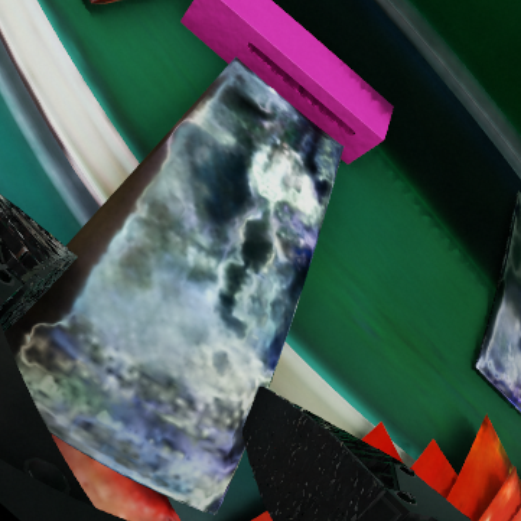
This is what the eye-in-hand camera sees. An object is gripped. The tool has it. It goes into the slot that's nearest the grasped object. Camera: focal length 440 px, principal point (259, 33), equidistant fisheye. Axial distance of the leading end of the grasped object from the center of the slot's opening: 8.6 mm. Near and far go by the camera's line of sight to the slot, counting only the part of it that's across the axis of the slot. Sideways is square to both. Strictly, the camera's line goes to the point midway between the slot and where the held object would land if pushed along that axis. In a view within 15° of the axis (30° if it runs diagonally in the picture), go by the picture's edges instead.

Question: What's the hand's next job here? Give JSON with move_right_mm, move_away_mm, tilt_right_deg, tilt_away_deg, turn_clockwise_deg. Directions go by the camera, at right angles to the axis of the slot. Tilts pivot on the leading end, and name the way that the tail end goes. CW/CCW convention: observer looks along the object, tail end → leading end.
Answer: {"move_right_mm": 1.6, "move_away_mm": -4.9, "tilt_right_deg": -3, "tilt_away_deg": 9, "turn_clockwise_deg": 0}

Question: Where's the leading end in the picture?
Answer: (290, 103)

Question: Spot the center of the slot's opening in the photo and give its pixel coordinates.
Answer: (301, 90)

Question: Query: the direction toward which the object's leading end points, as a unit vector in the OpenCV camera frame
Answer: [0.30, -0.34, 0.89]

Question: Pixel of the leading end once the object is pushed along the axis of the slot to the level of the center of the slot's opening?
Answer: (295, 95)
